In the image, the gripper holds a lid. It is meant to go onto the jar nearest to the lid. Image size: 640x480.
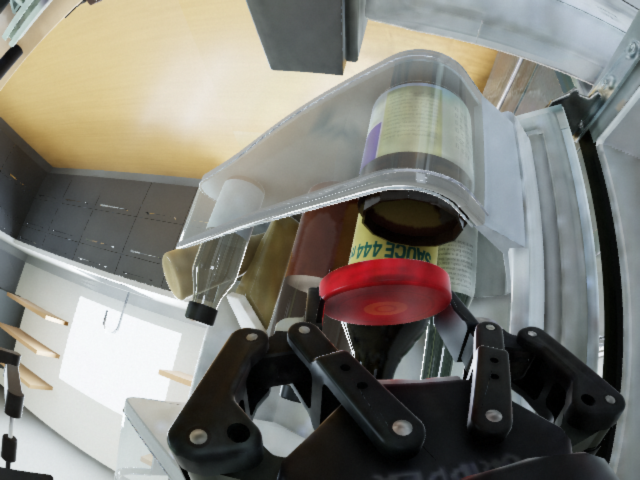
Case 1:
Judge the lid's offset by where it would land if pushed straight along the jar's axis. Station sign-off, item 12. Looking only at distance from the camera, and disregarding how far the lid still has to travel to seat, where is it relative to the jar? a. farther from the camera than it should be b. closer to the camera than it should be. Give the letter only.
b

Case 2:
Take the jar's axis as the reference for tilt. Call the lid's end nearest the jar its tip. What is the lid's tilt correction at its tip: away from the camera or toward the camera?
The tip needs 6° toward the camera.

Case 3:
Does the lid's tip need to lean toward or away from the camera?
It needs to lean toward the camera.

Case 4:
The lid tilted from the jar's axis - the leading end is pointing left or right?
left

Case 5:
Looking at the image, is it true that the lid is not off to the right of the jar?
Yes

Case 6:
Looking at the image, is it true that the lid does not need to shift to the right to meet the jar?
No
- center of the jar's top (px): [411, 226]
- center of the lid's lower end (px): [384, 287]
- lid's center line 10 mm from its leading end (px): [385, 306]
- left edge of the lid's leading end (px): [319, 289]
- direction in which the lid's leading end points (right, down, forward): [0.03, -0.86, 0.50]
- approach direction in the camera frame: [0.21, -0.91, 0.36]
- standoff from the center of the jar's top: 38.9 mm
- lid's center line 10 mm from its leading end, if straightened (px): [381, 307]
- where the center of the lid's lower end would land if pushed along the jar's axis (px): [395, 217]
